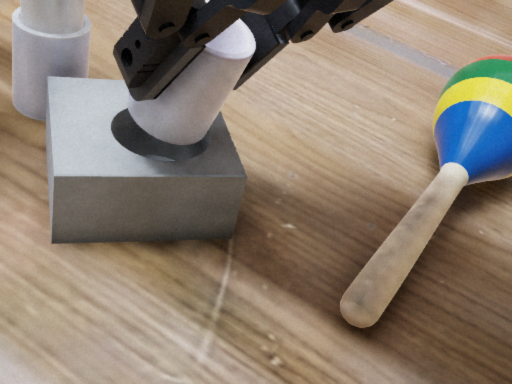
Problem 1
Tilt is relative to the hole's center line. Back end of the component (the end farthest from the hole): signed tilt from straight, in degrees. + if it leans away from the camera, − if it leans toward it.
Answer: -7°
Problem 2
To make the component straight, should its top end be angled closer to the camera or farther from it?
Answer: It should be angled farther from the camera.
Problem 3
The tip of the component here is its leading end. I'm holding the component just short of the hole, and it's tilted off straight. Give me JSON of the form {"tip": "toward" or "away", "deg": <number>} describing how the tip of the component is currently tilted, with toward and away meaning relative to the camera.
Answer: {"tip": "away", "deg": 7}
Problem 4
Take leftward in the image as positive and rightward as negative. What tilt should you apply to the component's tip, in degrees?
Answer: -15°
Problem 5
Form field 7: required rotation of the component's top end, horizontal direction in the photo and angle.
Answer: Left, 15°
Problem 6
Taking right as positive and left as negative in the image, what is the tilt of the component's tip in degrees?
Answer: -15°
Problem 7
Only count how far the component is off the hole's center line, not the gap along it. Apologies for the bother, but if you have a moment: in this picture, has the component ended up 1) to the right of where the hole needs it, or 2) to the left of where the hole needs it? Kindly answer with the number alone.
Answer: 1
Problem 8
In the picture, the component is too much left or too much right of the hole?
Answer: Too much right
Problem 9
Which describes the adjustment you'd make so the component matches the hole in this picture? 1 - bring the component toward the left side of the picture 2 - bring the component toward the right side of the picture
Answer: 1
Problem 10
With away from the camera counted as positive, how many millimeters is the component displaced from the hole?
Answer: 2 mm
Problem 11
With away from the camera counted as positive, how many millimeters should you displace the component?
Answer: -2 mm
